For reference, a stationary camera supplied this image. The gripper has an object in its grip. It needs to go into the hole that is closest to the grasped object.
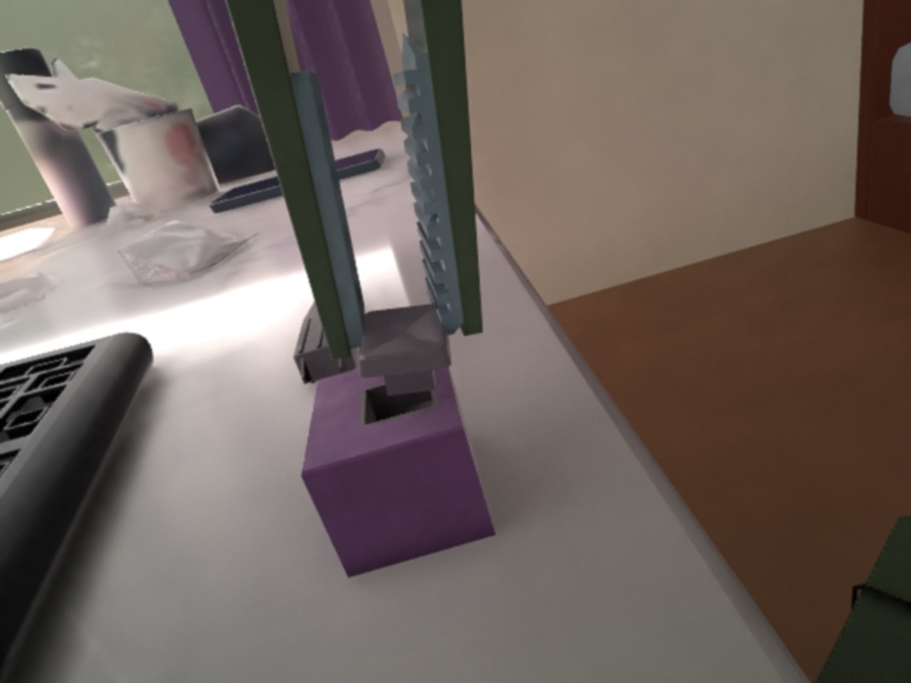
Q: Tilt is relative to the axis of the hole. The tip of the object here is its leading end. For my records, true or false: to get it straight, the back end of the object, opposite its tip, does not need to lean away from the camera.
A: False

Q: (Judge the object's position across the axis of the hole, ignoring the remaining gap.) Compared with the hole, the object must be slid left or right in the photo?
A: Left

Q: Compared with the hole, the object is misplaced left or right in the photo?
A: Right

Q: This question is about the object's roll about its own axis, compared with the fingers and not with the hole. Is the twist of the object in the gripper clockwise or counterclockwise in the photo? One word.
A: clockwise

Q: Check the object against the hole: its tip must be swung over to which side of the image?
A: Right

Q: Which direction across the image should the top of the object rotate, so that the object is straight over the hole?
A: Left

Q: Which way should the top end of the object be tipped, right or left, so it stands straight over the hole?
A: It should be tipped left.

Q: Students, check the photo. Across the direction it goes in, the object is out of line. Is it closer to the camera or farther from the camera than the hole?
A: Closer

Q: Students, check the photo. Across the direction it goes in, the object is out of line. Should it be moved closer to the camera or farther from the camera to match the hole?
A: Farther
